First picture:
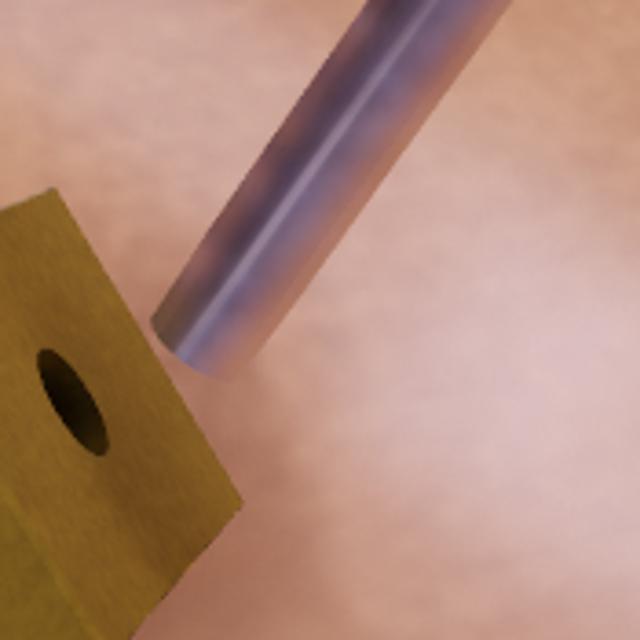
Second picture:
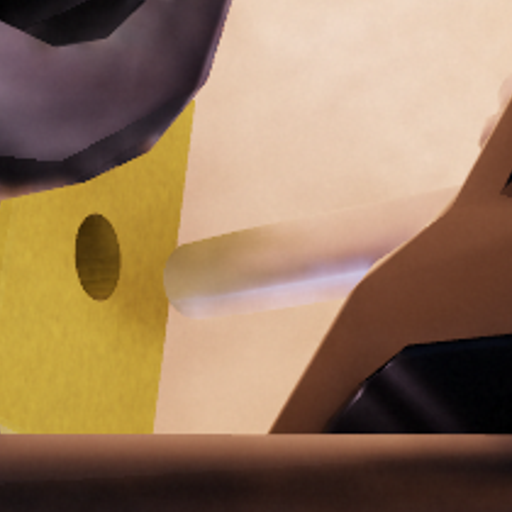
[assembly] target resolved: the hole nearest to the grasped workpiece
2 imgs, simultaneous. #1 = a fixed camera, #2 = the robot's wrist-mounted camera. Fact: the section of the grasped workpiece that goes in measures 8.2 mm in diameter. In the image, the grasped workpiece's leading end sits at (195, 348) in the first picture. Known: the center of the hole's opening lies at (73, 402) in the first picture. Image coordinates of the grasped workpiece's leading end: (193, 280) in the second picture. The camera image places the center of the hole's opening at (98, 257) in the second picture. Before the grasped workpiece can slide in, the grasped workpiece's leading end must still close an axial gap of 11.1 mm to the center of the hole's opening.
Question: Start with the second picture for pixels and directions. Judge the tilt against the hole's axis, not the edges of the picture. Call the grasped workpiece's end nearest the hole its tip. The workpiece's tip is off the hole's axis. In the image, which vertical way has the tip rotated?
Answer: Down
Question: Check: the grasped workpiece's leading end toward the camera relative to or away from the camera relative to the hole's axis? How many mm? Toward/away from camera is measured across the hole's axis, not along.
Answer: Toward, 0.2 mm
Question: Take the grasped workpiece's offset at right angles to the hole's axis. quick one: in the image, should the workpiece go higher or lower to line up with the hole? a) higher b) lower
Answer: a
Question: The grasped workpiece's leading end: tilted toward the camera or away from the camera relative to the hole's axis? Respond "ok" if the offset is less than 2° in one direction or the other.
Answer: Away
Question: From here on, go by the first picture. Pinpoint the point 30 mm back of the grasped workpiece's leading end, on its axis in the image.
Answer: (428, 16)
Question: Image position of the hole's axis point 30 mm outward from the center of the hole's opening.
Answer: (414, 205)
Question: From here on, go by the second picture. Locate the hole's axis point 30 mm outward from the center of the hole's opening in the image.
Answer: (365, 238)
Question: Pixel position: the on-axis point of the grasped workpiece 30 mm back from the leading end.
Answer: (400, 243)
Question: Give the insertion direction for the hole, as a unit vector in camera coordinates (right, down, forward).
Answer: [-0.88, 0.13, 0.45]
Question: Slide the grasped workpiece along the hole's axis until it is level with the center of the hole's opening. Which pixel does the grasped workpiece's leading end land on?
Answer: (98, 286)
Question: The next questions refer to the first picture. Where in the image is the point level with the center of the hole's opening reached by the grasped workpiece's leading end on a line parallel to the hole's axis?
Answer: (69, 420)
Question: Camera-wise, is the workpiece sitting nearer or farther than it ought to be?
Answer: nearer
